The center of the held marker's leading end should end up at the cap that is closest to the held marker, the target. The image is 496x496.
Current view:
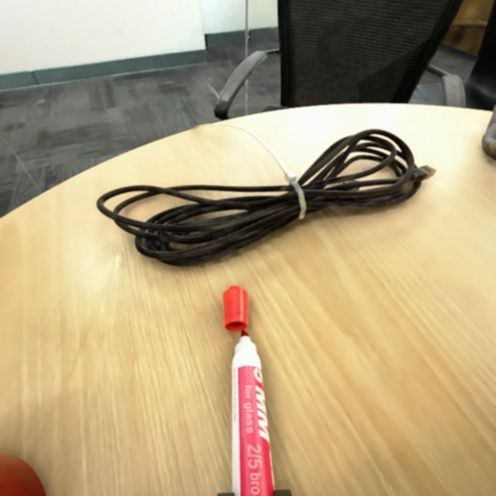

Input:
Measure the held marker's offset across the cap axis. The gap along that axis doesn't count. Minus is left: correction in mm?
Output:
-5 mm
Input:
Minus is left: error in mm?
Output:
5 mm
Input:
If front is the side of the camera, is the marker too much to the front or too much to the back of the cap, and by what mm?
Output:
Too much to the back, 3 mm.
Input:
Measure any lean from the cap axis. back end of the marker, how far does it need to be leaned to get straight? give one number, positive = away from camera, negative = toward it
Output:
+16°
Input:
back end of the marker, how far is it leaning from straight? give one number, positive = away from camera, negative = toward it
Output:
-16°
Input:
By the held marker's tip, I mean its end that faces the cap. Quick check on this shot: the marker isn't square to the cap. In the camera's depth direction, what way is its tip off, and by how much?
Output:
Away from the camera, 16°
